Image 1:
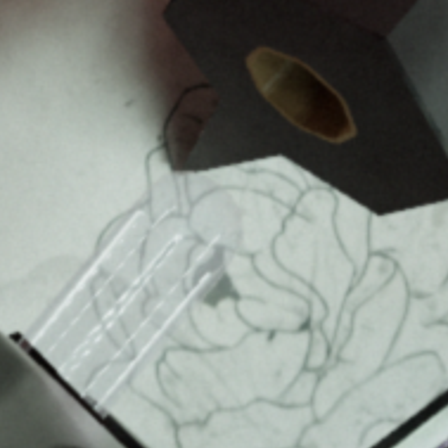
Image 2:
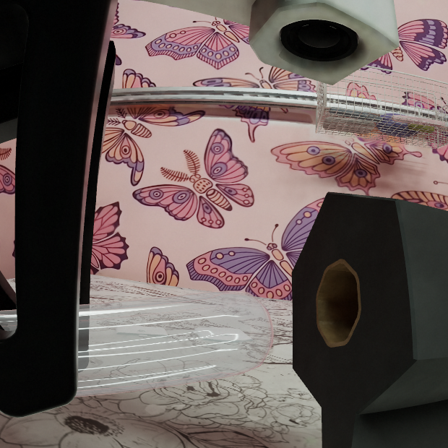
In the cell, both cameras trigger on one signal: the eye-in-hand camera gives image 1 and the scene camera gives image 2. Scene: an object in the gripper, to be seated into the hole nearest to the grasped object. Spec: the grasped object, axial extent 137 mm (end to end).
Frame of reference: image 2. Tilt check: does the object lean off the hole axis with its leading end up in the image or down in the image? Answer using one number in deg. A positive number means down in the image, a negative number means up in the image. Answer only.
-11

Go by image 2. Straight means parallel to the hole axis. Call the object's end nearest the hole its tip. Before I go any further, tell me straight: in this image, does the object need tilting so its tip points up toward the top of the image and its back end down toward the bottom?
No
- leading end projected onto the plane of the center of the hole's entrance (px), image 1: [289, 108]
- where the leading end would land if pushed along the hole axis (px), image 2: [338, 328]
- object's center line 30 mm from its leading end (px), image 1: [101, 329]
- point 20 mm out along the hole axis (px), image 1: [221, 184]
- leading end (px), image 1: [220, 187]
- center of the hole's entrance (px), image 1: [299, 96]

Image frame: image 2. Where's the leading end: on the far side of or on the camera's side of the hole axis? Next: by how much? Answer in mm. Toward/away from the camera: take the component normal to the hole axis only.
camera's side, 1.9 mm

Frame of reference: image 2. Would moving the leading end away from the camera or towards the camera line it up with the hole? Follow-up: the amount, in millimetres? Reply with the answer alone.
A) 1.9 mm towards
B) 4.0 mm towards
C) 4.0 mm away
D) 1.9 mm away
D
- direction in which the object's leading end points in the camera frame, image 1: [0.65, -0.75, 0.08]
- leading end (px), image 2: [267, 327]
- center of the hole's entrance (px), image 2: [336, 303]
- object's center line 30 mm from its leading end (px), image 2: [129, 346]

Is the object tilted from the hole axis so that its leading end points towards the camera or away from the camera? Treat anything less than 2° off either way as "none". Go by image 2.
away
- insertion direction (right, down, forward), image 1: [0.67, -0.69, 0.28]
